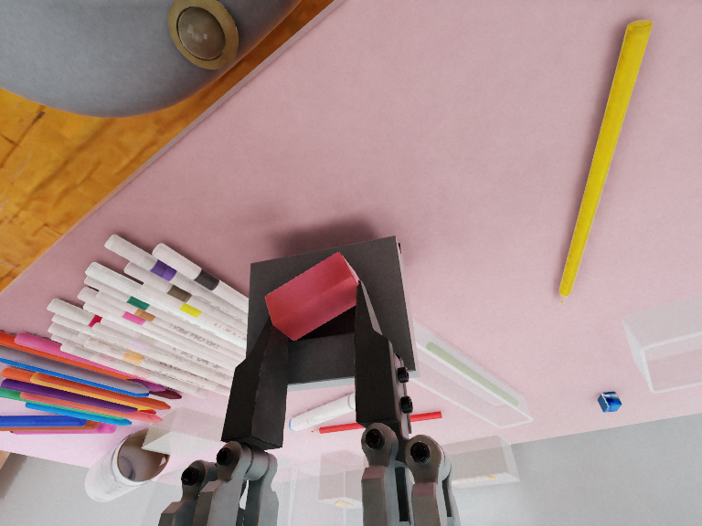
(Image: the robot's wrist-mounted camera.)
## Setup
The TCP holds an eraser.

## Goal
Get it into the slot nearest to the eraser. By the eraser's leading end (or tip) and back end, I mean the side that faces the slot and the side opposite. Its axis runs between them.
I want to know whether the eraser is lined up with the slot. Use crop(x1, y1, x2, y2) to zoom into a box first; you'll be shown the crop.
crop(260, 180, 450, 370)
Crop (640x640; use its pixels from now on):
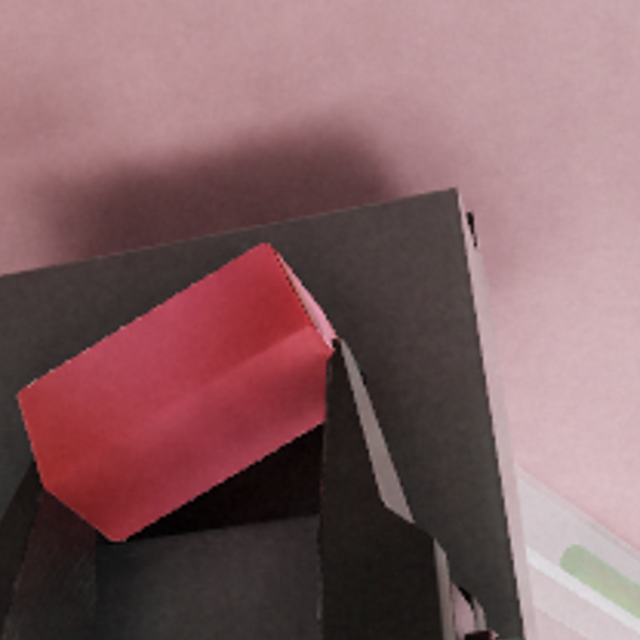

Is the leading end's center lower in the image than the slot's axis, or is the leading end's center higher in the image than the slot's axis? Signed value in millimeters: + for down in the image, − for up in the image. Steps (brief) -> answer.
Leading end at (223, 427), slot at (218, 456)
Gap along the axis ≈ 6.7 mm
Pushed straight in, it lands at (238, 441)
Its miss has a component of 13.6 px up in the image
Scale that way ≈ 6.79 px/mm
Offset = 13.6 / 6.79 = 2.0 mm
So: -2.0

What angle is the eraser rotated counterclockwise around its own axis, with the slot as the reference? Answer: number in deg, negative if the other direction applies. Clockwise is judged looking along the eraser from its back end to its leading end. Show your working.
Across its leading end, its midline runs from (101, 500) to (346, 353)
Matched to the slot, that would run from (96, 454) to (359, 399)
So it's rolled about 22° counterclockwise
So: 22

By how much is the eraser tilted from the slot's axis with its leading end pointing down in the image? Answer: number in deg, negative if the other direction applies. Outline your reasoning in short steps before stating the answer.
Leading end at (223, 427)
20 mm back along its center line: (155, 362)
If it were straight, that would be at (171, 381)
The difference has a component of 21.4 px up in the image
At about 7.64 px/mm, that's 21.4 / 7.64 = 2.8 mm
Its back end leans asin(2.8 / 20) = 8° that way, so its leading end points down in the image
So: 8

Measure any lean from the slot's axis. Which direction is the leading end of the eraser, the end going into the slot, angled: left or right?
right

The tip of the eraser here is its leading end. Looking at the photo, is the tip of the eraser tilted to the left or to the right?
To the right.

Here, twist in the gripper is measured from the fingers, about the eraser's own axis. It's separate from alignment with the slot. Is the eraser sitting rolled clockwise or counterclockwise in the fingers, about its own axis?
Counterclockwise

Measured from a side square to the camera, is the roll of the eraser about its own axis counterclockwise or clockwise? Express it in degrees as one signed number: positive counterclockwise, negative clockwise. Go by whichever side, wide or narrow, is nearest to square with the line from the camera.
-19
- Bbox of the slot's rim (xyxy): [72, 362, 379, 549]
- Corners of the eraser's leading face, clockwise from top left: (87, 455), (325, 312), (370, 397), (116, 547)
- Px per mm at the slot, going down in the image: 6.8
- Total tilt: 11°
